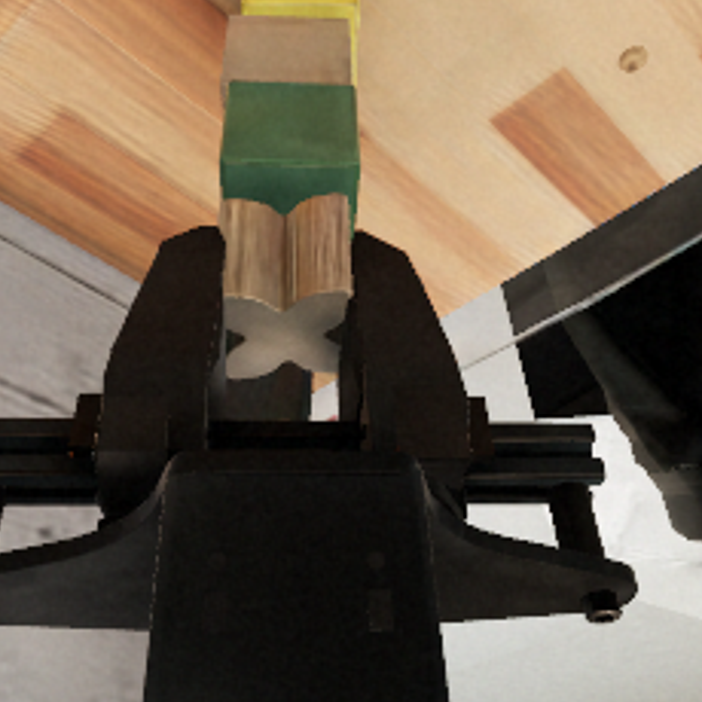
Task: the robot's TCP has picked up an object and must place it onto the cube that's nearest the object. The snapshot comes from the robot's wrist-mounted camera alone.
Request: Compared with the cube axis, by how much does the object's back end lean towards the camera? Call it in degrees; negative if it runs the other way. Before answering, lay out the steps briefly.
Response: Leading end at (287, 240)
20 mm back along its center line: (285, 319)
If it were straight, that would be at (285, 317)
The difference has a component of 1.1 px further from the camera
At about 3.59 px/mm, that's 1.1 / 3.59 = 0.3 mm
Its back end leans asin(0.3 / 20) = 1° that way, so its leading end points nearer to the camera
So: -1
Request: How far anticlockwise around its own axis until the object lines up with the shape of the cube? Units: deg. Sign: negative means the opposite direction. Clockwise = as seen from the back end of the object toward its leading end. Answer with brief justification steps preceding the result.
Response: Across its leading end, its midline runs from (225, 243) to (350, 237)
Matched to the cube, that would run from (224, 239) to (349, 242)
So it's rolled about 6° anticlockwise
So: -6
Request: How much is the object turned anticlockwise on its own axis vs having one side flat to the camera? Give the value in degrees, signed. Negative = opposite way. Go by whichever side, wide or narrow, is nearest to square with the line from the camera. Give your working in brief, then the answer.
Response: Across its leading end, its midline runs from (225, 243) to (350, 237)
Square to the camera, that would run from (224, 239) to (349, 242)
So it's rolled about 6° anticlockwise
So: +6
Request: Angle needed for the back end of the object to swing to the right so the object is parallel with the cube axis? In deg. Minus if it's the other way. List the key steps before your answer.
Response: Leading end at (287, 240)
20 mm back along its center line: (285, 319)
If it were straight, that would be at (285, 317)
The difference has a component of 0.3 px to the right
At about 5.52 px/mm, that's 0.3 / 5.52 = 0.1 mm
Its back end leans asin(0.1 / 20) = 0° that way
So: 0
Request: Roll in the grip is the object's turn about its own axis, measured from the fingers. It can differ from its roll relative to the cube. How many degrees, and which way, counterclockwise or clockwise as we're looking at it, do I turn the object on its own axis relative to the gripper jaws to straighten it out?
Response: 7 degrees clockwise
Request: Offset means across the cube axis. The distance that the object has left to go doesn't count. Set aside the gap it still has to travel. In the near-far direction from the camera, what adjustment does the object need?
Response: Move it farther from the camera.
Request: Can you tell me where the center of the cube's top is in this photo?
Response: (289, 216)
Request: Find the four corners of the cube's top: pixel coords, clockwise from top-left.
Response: (217, 159), (362, 164), (352, 265), (224, 262)
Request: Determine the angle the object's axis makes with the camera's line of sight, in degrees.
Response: 45°
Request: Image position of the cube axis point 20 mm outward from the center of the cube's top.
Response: (287, 285)
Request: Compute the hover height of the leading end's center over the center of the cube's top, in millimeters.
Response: 13.2 mm
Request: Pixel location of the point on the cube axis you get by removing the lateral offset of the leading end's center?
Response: (288, 260)
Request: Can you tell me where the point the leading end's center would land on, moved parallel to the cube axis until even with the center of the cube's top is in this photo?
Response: (288, 196)
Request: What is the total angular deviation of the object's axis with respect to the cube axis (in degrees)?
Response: 1°
